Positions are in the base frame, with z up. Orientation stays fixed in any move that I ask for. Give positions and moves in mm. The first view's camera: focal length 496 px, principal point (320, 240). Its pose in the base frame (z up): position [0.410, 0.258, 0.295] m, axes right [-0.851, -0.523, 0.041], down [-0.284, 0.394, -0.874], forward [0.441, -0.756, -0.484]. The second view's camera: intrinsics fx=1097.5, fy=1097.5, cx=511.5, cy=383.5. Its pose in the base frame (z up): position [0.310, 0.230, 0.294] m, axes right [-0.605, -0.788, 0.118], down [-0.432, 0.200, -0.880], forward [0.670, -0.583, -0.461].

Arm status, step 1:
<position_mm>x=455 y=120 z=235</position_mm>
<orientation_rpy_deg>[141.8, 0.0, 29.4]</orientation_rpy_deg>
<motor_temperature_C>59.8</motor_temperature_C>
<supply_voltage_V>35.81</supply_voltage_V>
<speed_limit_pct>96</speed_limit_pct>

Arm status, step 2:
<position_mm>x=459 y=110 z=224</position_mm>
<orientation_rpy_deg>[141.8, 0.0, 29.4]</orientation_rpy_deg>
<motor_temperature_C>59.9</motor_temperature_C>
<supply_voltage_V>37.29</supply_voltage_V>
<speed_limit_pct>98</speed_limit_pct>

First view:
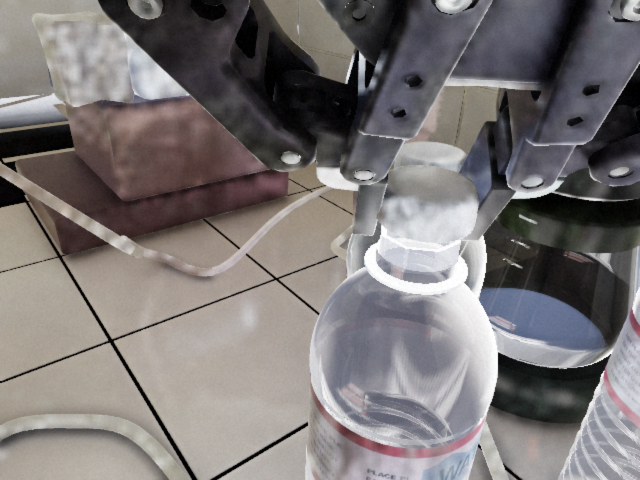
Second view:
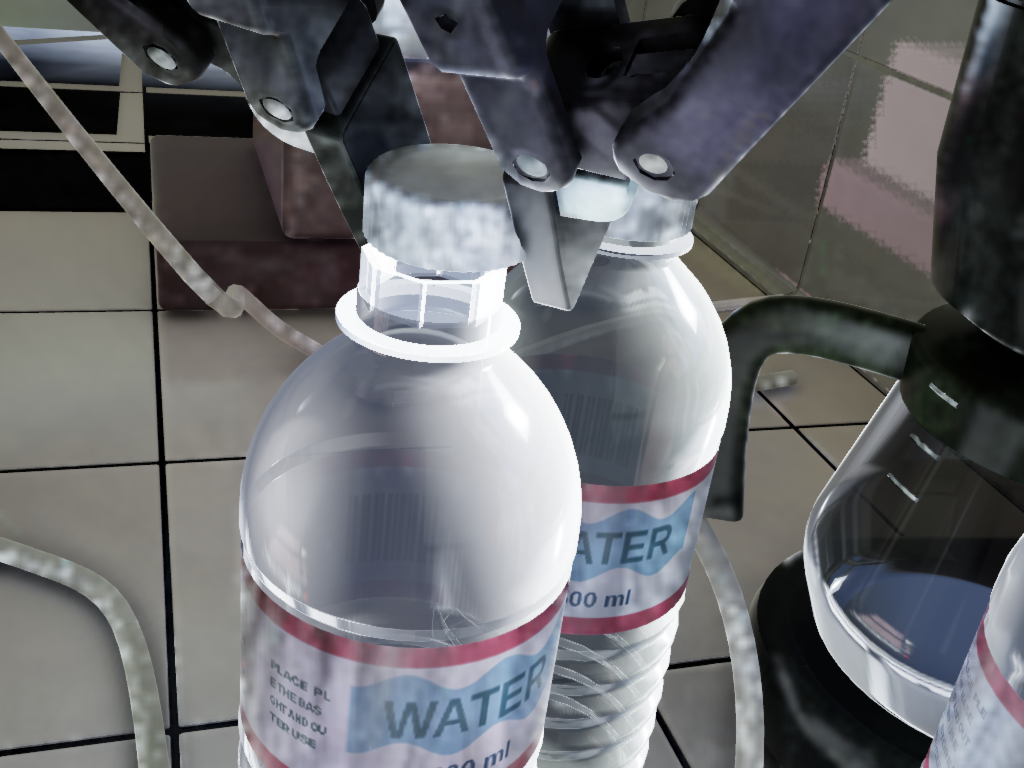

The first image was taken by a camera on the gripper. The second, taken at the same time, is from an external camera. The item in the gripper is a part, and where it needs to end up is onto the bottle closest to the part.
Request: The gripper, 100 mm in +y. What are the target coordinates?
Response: x=459 y=210 z=224

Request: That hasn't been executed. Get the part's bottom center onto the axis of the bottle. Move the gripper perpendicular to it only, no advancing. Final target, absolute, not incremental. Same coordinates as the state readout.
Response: x=458 y=114 z=224

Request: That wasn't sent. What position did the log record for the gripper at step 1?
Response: x=455 y=120 z=235

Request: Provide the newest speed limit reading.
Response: 98%
